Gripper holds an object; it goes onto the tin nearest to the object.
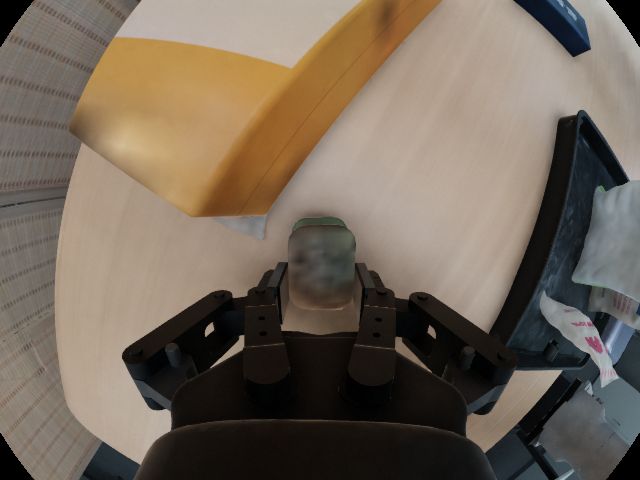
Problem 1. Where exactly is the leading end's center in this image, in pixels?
x=321, y=268

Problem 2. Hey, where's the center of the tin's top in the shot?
x=319, y=255

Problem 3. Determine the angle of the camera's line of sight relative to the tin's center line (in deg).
16 deg

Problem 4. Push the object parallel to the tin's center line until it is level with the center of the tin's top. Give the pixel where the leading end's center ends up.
x=319, y=255

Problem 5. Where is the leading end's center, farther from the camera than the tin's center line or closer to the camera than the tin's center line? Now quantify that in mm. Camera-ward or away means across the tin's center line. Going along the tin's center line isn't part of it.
0 mm

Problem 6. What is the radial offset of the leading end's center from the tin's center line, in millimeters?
0 mm

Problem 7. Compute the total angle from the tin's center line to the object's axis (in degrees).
4 deg
